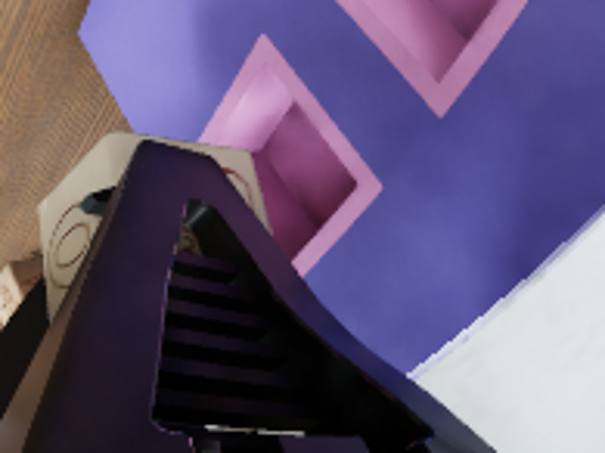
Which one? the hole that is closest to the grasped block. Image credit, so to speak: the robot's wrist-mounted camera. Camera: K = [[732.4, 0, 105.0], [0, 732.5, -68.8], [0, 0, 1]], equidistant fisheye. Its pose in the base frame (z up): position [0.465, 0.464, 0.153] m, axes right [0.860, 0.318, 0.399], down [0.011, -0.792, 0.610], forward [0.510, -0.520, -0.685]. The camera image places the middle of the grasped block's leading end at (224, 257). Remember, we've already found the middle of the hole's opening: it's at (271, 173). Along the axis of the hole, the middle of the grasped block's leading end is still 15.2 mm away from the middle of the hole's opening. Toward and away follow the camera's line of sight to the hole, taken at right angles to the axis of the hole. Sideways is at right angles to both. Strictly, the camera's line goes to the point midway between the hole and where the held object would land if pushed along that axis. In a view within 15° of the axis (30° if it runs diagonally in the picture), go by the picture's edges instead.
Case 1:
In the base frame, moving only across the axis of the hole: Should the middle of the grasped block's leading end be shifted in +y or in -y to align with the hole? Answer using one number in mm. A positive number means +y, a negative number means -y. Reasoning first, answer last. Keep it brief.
Move down in the image ≈ -13.2 mm, along [0.00, -0.41, 0.91]
Move away from the camera ≈ -1.8 mm, along [0.00, -0.91, -0.41]
y: -13.2 × -0.41 + -1.8 × -0.91 = 7.0 mm
=> +7.0
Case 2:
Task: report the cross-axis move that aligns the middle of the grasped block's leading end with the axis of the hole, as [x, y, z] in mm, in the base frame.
[0.0, 7.1, -11.3]
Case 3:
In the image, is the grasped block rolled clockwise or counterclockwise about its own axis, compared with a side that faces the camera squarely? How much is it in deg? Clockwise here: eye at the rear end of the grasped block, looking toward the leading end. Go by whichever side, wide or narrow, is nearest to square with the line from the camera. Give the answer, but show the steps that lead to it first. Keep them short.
Across its leading end, its midline runs from (208, 187) to (240, 332)
Square to the camera, that would run from (228, 178) to (218, 336)
So it's rolled about 25° counterclockwise
=> 25° counterclockwise
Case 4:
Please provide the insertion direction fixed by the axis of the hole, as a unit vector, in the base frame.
[1.00, 0.00, 0.00]
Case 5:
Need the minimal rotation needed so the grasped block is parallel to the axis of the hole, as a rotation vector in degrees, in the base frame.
[0, 14, 8]
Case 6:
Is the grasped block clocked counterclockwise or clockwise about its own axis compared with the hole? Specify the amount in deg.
9° clockwise
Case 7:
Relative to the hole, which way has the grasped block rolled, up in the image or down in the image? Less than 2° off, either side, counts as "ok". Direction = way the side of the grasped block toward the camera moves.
down
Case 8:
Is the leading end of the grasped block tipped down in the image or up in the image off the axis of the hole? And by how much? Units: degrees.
16° down
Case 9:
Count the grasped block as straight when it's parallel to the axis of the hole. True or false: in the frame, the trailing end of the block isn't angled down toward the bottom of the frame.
True
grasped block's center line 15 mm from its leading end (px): (154, 254)
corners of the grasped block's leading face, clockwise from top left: (167, 220), (253, 149), (295, 302), (193, 356)
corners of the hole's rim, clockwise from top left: (264, 60), (359, 184), (275, 279), (201, 162)
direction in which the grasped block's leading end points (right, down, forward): [0.88, 0.27, 0.40]
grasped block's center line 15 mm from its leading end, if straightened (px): (156, 277)
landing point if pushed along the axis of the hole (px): (283, 238)
